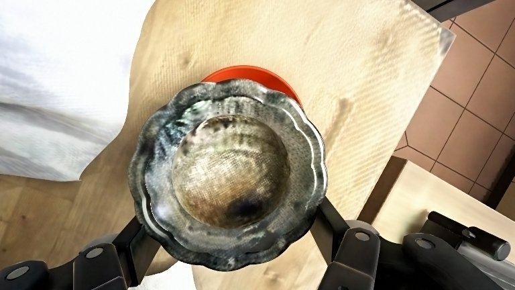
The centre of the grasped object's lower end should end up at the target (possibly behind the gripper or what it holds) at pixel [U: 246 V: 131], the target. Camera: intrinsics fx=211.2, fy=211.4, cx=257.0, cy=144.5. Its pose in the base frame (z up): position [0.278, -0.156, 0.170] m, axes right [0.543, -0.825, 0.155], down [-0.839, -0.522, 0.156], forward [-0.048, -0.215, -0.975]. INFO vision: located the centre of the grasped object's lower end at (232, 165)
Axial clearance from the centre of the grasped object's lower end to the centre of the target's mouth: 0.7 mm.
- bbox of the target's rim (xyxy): [183, 68, 304, 189]
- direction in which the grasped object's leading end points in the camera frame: [-0.14, -0.14, 0.98]
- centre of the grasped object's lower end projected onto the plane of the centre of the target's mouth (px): (232, 165)
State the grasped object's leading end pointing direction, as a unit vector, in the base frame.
[0.00, -0.03, -1.00]
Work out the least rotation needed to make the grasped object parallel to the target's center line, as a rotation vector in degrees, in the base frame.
[1, 0, 0]
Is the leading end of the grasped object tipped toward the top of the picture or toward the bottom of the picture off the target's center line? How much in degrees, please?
down, 1 deg
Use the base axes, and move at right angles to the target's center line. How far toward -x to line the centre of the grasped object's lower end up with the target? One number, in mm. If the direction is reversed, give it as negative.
-20.9
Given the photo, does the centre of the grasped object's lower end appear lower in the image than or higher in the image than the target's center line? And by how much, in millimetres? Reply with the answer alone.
lower, 19.5 mm
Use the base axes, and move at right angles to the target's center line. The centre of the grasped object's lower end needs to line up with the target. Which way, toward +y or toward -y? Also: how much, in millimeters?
+y, 3.7 mm
